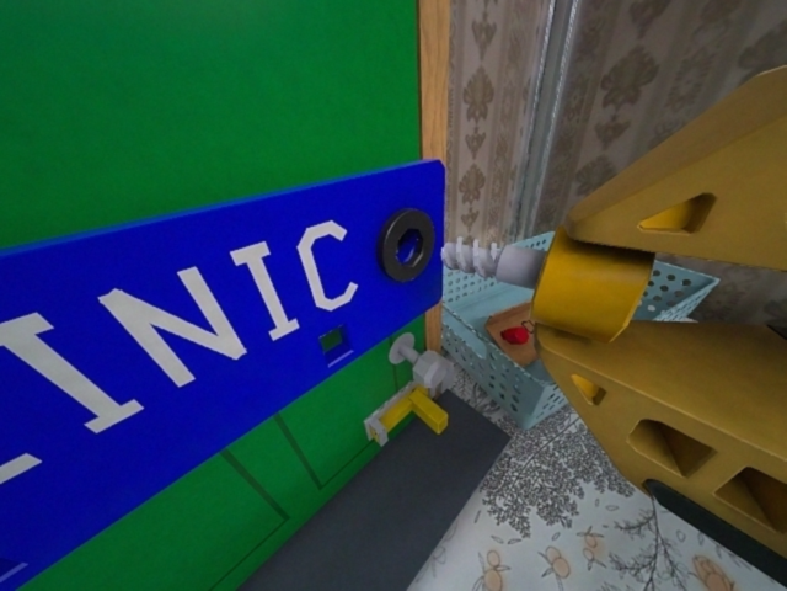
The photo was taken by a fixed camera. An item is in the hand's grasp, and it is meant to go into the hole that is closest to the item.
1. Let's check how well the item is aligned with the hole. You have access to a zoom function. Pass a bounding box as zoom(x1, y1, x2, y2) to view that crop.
zoom(370, 110, 630, 370)
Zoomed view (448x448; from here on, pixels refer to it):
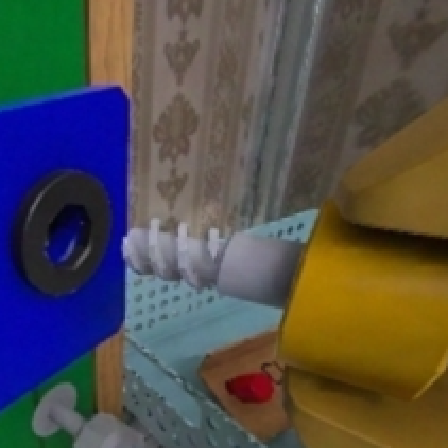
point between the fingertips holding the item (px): (311, 297)
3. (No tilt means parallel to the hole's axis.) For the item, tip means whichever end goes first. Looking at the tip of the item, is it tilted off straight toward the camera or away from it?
Toward
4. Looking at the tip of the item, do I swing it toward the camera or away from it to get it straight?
Away
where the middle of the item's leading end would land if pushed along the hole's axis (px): (92, 231)
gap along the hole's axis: 9 mm
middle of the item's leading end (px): (130, 243)
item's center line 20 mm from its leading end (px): (244, 266)
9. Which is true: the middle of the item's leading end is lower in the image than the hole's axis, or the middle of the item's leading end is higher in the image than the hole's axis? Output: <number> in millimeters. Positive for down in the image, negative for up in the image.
-2
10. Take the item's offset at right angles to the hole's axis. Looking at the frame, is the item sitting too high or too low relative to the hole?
Too high
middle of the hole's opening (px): (71, 237)
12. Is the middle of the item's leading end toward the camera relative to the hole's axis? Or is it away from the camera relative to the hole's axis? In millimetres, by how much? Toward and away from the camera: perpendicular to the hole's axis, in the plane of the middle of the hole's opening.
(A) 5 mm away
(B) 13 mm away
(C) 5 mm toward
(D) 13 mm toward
A
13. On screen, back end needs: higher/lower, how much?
Lower, 5°
